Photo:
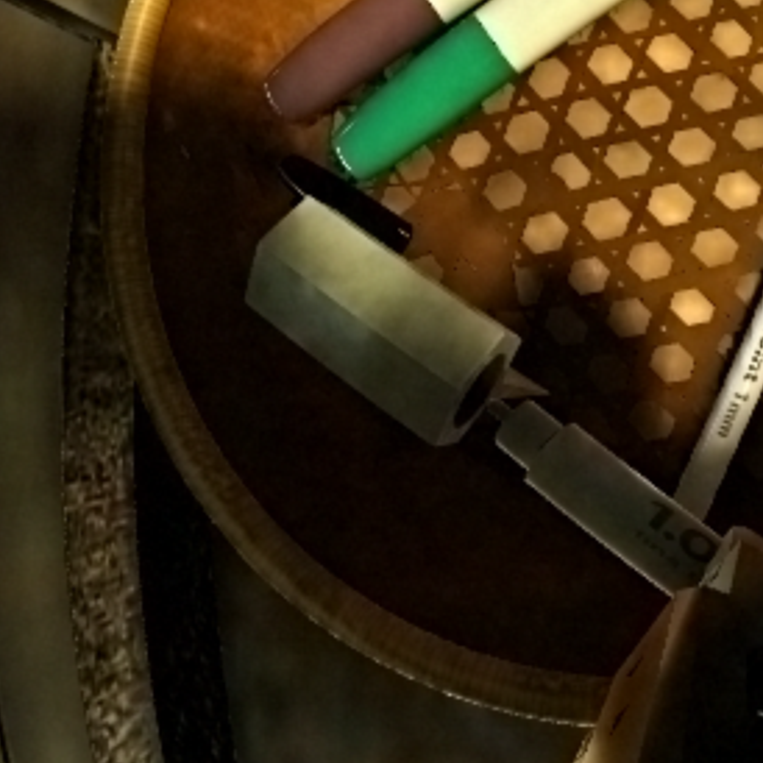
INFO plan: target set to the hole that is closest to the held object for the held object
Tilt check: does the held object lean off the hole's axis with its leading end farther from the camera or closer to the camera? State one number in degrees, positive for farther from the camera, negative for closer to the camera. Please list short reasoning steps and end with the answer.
If it were straight, the held object would be seen about 78° from end-on
It's seen about 71° from end-on
Its tail end leans 78 - 71 = 7° closer to the camera, so its leading end points farther from the camera
So: 7

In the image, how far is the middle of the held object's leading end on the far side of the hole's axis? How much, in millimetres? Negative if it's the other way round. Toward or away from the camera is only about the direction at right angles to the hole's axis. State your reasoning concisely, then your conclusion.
Leading end at [490, 401], hole at [479, 391]
Gap along the axis ≈ 1.9 mm
Pushed straight in, it lands at [480, 395]
Its miss has a component of 3.2 px farther from the camera
Scale that way ≈ 1.36 px/mm
Offset = 3.2 / 1.36 = 2.4 mm
So: 2.4

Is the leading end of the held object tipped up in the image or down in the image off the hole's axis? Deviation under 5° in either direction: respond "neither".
up

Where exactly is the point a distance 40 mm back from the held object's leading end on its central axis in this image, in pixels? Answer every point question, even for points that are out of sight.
[680, 559]

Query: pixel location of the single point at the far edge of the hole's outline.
[487, 396]
